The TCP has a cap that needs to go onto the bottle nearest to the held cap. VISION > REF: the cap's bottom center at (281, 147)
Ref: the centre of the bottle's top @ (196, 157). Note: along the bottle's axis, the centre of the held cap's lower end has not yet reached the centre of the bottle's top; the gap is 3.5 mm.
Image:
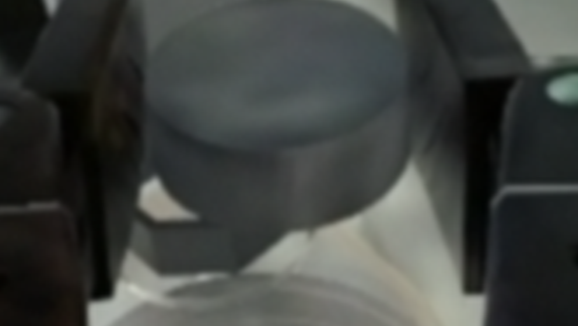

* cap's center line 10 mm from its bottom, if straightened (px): (273, 79)
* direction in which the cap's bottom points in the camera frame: [0.09, 0.82, 0.57]

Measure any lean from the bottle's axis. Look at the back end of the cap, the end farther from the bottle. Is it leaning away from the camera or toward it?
Away

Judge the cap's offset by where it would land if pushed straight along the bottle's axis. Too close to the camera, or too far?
Too close.

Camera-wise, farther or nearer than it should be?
Nearer
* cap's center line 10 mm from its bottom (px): (275, 72)

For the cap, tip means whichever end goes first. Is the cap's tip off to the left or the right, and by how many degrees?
The left, 2°

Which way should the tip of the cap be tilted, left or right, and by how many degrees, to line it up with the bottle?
Right, 2 degrees
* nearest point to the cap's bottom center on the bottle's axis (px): (192, 135)
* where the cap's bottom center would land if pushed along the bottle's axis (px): (284, 169)
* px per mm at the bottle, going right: 8.9
